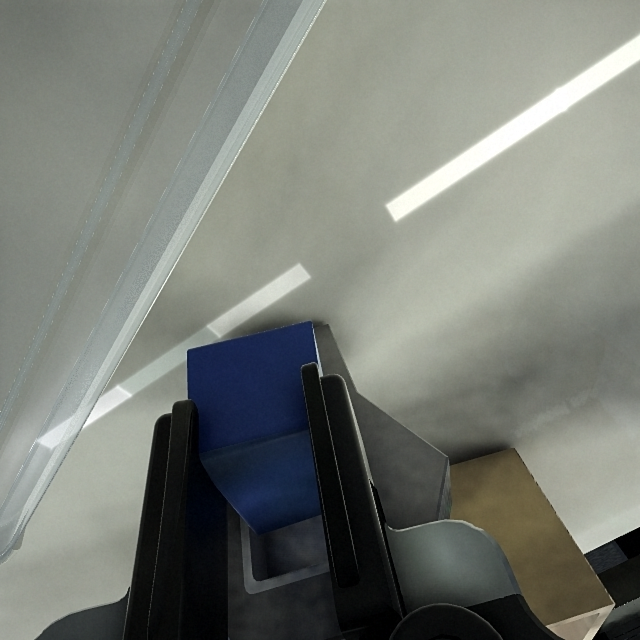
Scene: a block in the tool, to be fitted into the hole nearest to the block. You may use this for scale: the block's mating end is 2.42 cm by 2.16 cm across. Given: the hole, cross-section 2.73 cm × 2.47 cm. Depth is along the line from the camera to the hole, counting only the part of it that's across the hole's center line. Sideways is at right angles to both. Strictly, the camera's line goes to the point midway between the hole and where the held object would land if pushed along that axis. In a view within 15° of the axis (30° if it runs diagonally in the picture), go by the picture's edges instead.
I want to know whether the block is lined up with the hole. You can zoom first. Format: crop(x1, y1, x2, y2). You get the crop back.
crop(150, 300, 490, 640)
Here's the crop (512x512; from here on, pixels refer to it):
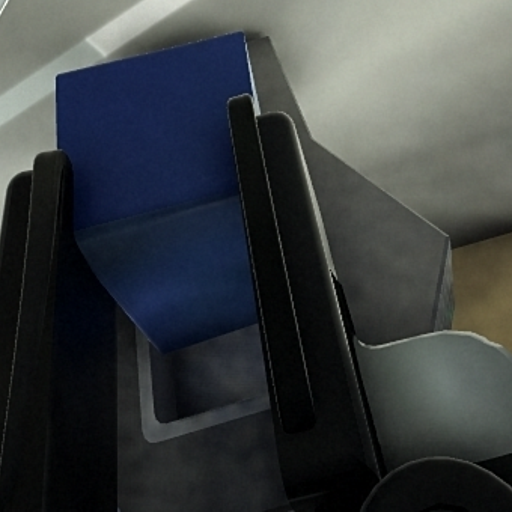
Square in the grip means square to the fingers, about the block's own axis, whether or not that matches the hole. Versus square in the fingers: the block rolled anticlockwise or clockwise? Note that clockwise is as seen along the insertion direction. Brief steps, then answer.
Across its leading end, its midline runs from x=150, y=277 to x=291, y=232
Square in the fingers, that would run from x=150, y=272 to x=292, y=236
So it's rolled about 4° anticlockwise
Answer: anticlockwise
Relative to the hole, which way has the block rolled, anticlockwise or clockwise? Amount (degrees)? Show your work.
Across its leading end, its midline runs from x=150, y=277 to x=291, y=232
Matched to the hole, that would run from x=150, y=276 to x=291, y=233
So it's rolled about 1° anticlockwise
Answer: anticlockwise, 1°
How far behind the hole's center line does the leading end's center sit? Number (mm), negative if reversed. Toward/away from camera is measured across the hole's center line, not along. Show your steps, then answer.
Leading end at x=220, y=254, hole at x=234, y=297
Gap along the axis ≈ 2.9 mm
Pushed straight in, it lands at x=225, y=265
Its miss has a component of 32.3 px away from the viewer
Scale that way ≈ 6.39 px/mm
Offset = 32.3 / 6.39 = 5.1 mm
Answer: 5.1
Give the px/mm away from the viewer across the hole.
6.6
